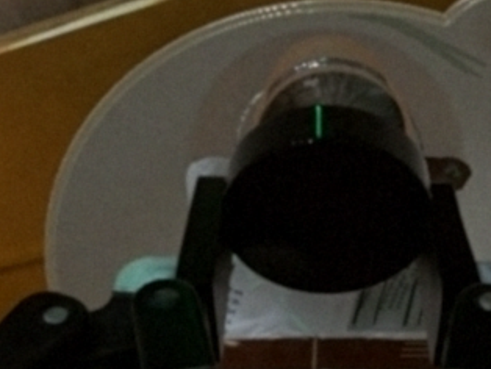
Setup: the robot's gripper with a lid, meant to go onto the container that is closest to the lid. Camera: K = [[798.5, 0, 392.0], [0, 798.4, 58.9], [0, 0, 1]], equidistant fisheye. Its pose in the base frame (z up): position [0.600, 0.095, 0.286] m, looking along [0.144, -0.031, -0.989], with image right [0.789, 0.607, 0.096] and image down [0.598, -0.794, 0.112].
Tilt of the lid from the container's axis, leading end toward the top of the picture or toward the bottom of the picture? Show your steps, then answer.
Leading end at (326, 186)
10 mm back along its center line: (327, 218)
If it were straight, that would be at (327, 199)
The difference has a component of 19.5 px toward the bottom of the picture
At about 4.56 px/mm, that's 19.5 / 4.56 = 4.3 mm
Its tail end leans asin(4.3 / 10) = 25° that way, so its leading end points toward the top of the picture
Answer: Up
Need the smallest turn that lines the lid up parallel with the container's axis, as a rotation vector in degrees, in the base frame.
[-21, -14, 0]
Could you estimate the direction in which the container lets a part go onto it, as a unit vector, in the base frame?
[0.00, 0.00, -1.00]
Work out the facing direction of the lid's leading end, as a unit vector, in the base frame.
[-0.24, 0.35, -0.90]
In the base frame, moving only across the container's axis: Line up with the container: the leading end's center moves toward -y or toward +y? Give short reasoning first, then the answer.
Move to the right ≈ 2.0 mm, along [0.79, 0.61, 0.00]
Move toward the bottom of the picture ≈ -2.6 mm, along [0.61, -0.79, 0.00]
y: 2.0 × 0.61 + -2.6 × -0.79 = 3.3 mm
Answer: +y
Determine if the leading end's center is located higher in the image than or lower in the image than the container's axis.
Lower
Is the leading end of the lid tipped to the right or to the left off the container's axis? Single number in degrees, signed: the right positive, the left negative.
1
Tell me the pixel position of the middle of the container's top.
(331, 138)
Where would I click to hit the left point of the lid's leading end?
(225, 186)
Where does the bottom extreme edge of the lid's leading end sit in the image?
(328, 257)
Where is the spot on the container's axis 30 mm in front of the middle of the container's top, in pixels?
(334, 165)
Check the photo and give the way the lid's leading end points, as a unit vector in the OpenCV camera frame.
[-0.07, -0.53, 0.85]
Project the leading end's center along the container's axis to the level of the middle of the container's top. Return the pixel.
(324, 148)
